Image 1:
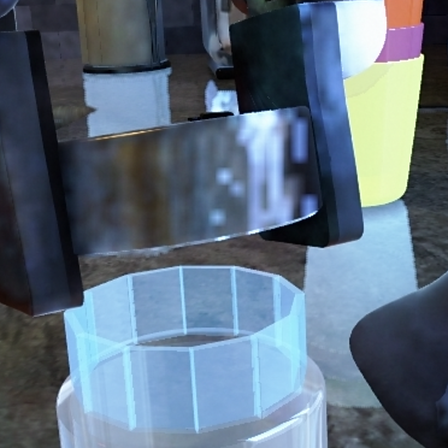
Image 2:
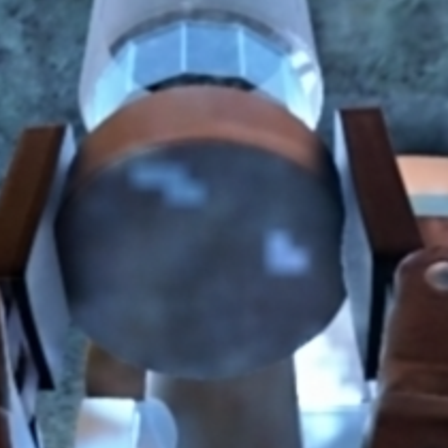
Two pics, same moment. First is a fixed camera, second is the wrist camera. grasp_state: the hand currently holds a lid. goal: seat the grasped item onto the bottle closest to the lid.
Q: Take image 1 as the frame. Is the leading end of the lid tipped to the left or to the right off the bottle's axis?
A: Right
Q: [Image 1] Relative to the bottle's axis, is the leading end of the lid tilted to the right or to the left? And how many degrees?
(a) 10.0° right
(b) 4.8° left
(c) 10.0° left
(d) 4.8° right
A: d
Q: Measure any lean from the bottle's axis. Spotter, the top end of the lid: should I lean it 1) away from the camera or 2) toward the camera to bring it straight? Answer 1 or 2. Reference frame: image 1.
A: 2
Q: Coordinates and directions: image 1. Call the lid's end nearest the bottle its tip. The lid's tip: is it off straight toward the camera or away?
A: Toward, by 9.4°.
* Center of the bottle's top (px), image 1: (185, 302)
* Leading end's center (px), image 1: (181, 228)
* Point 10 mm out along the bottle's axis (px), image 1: (180, 240)
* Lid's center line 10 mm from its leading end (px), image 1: (171, 162)
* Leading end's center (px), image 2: (202, 209)
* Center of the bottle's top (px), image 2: (201, 157)
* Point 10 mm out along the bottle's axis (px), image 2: (201, 200)
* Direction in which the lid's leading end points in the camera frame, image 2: [0.04, -0.41, 0.91]
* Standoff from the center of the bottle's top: 12 mm
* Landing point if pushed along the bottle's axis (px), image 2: (202, 157)
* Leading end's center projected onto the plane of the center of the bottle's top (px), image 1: (186, 302)
